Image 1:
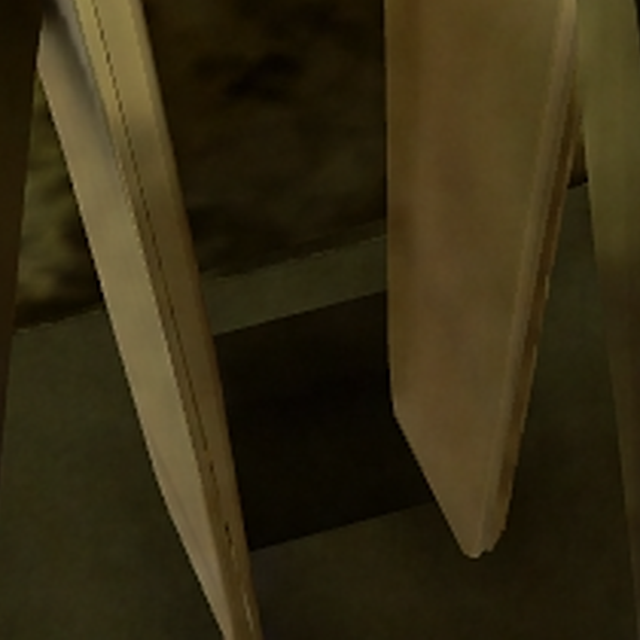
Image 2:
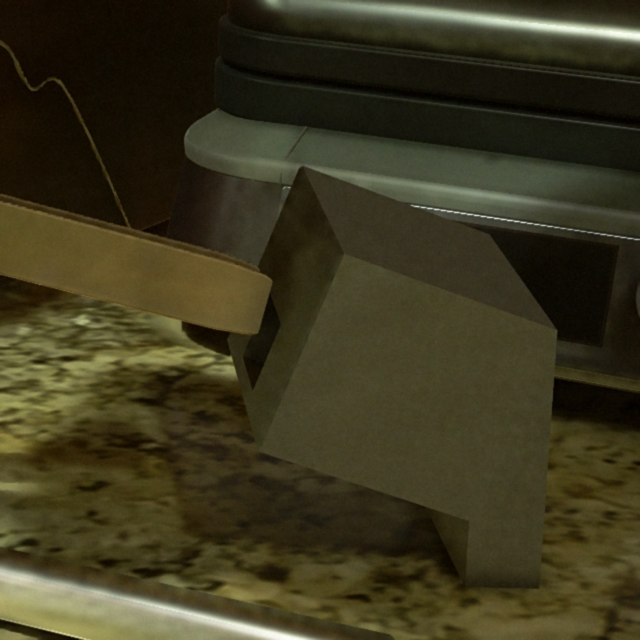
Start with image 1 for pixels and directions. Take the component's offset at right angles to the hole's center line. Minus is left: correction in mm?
-1.3 mm

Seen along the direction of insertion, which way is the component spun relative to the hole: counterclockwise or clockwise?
It's spun counterclockwise.

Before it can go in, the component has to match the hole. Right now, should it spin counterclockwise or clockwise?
clockwise

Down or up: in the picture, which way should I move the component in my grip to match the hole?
up

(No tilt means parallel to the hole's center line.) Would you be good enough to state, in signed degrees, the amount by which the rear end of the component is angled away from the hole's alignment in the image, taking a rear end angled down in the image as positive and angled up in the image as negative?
-5.0°

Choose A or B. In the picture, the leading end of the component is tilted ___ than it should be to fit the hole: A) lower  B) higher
A
